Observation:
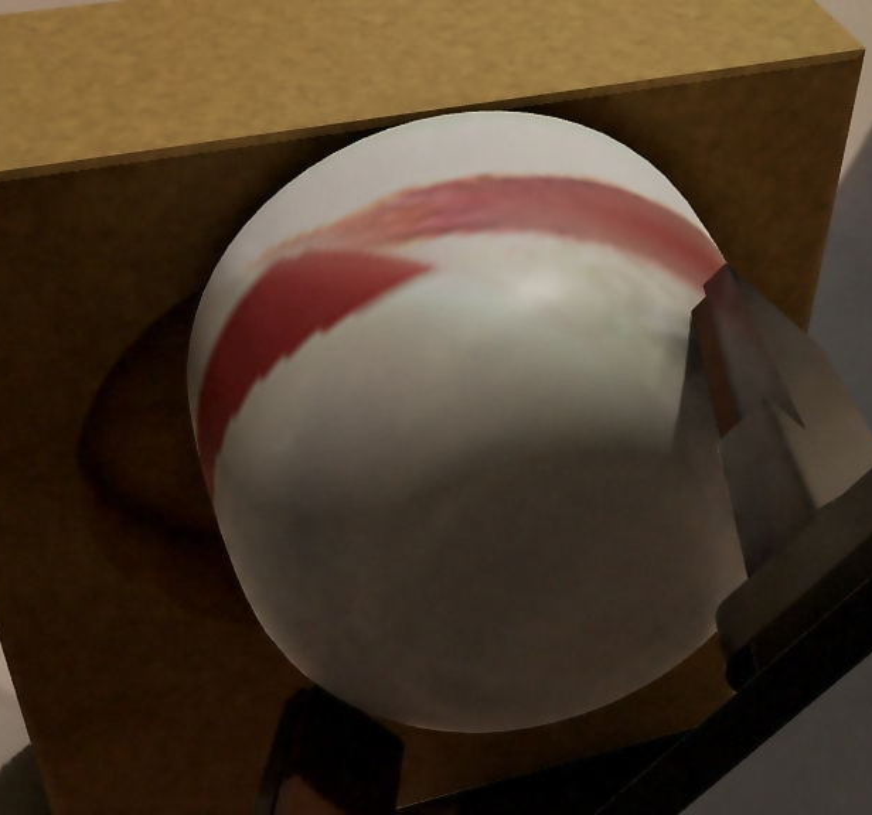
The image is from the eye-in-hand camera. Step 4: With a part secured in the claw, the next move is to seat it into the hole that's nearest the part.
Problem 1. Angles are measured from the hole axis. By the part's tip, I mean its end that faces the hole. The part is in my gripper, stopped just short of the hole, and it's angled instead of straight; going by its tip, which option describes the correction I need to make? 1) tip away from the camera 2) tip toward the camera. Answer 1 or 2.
2
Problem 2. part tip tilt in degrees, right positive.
2.5
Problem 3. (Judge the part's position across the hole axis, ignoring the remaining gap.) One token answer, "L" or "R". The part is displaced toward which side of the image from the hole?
R
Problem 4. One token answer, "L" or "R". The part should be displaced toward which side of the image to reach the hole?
L
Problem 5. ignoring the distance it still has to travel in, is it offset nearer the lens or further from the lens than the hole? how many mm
nearer the lens, 17.2 mm
